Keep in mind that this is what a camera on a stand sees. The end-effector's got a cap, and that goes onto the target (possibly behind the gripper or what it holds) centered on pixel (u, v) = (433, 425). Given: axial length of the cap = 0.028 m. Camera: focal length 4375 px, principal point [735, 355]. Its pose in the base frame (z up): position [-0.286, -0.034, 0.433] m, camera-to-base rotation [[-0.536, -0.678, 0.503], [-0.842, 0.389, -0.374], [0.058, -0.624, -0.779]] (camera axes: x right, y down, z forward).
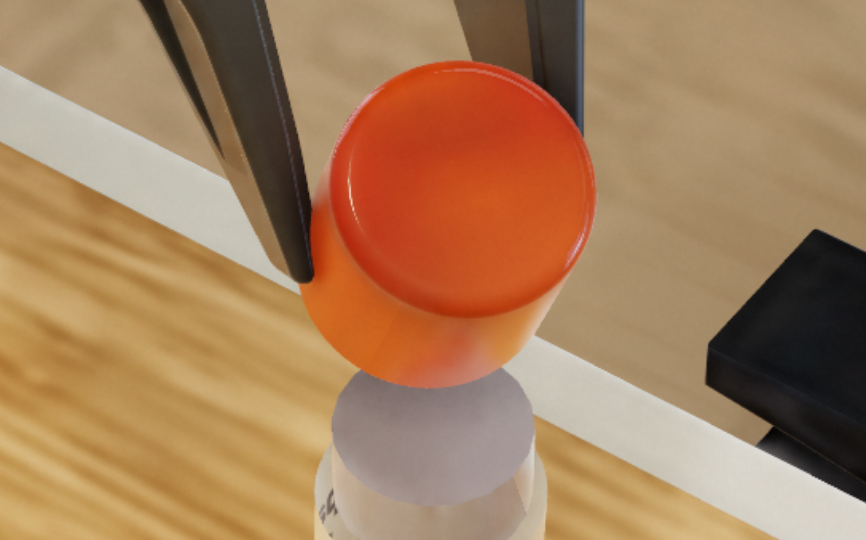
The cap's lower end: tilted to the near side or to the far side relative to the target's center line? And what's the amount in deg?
Far side, 23°
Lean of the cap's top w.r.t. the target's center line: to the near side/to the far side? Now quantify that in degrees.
Near side, 23°
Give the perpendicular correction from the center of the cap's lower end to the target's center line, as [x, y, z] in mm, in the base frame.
[-2.1, 0.2, 0.0]
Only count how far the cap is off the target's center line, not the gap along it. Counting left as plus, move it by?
-0.9 mm
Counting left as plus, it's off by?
0.9 mm
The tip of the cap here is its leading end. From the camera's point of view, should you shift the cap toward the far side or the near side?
The near side
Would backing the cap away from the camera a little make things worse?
Yes
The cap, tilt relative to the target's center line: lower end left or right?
Left
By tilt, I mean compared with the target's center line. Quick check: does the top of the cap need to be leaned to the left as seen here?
Yes.
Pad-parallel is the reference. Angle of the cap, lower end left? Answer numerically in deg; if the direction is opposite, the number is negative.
-1
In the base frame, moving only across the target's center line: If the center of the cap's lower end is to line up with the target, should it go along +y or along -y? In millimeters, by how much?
+y, 0.2 mm
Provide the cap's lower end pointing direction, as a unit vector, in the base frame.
[0.40, -0.09, -0.91]
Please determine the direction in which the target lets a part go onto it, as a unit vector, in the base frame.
[0.00, 0.00, -1.00]
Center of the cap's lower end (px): [425, 263]
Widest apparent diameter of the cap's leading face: 260 px
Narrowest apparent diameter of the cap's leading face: 245 px
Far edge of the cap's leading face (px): [432, 140]
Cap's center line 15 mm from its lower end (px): [443, 221]
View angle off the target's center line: 38°
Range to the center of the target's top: 47.2 cm
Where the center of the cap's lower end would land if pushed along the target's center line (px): [424, 410]
